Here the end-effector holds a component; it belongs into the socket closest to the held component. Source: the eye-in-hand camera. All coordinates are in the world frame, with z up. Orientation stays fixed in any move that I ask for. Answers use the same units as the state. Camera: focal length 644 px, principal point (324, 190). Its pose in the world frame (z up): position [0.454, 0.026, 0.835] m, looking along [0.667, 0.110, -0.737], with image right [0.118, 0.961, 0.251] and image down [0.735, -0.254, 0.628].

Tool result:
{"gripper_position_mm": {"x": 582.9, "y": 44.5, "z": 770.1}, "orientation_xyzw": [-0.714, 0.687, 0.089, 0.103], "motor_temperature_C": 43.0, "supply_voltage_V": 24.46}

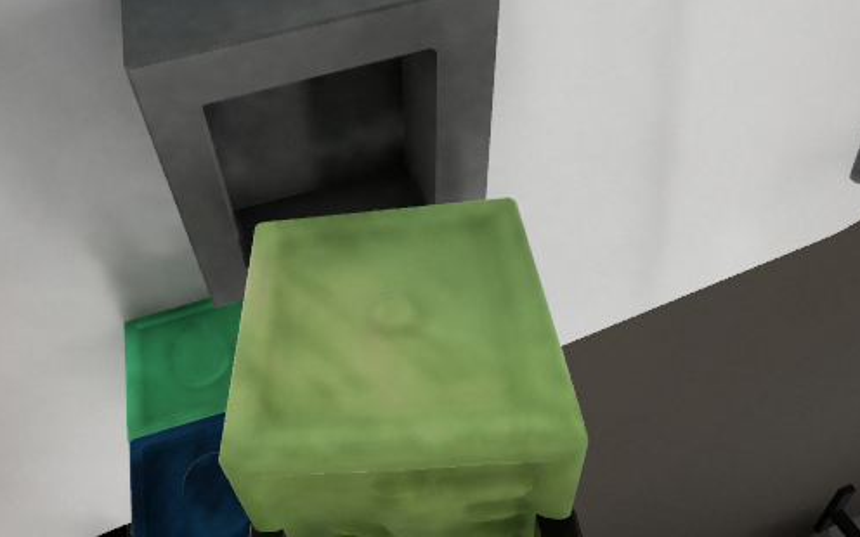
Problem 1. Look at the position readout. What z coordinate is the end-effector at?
770.1
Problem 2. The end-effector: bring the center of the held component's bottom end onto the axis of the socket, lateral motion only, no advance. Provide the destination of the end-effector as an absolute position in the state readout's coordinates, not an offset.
{"x": 568.4, "y": 39.9, "z": 770.1}
